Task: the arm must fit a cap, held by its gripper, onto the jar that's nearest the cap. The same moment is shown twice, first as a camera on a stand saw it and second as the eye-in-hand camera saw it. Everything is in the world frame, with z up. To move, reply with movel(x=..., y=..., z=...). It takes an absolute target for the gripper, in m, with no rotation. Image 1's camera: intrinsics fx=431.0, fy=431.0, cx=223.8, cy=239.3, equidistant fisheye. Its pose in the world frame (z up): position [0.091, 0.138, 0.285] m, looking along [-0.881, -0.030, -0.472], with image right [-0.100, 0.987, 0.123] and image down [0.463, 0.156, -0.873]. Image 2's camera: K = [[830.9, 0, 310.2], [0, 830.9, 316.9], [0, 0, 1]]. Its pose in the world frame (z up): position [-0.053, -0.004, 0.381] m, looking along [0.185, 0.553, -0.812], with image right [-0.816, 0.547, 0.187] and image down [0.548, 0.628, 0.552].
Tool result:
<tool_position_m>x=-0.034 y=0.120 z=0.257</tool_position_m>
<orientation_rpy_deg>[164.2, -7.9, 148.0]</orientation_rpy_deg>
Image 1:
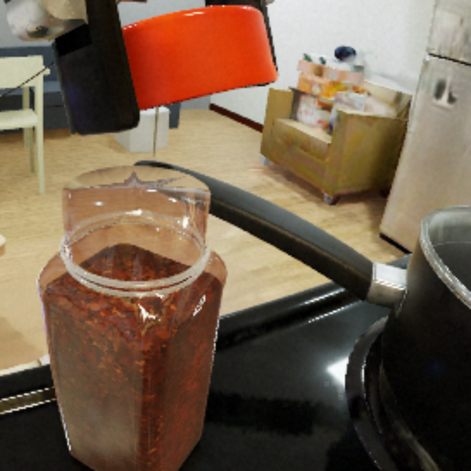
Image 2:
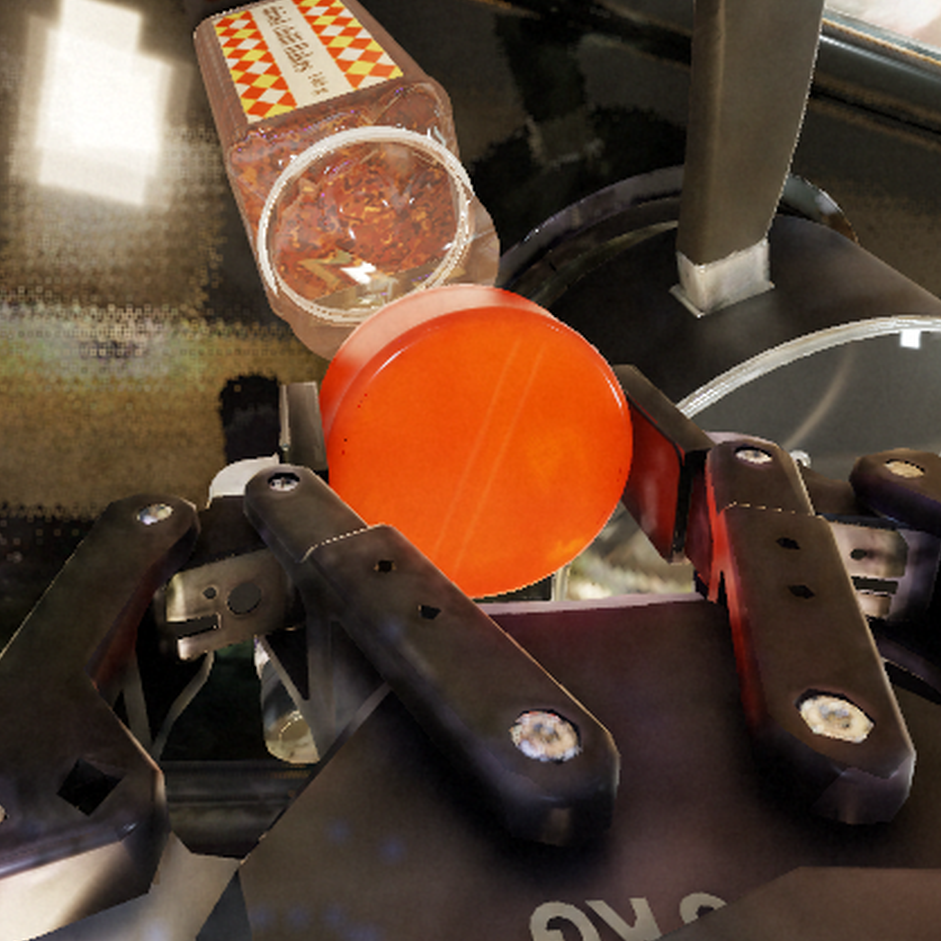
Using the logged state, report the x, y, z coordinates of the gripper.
x=-0.034 y=0.120 z=0.257
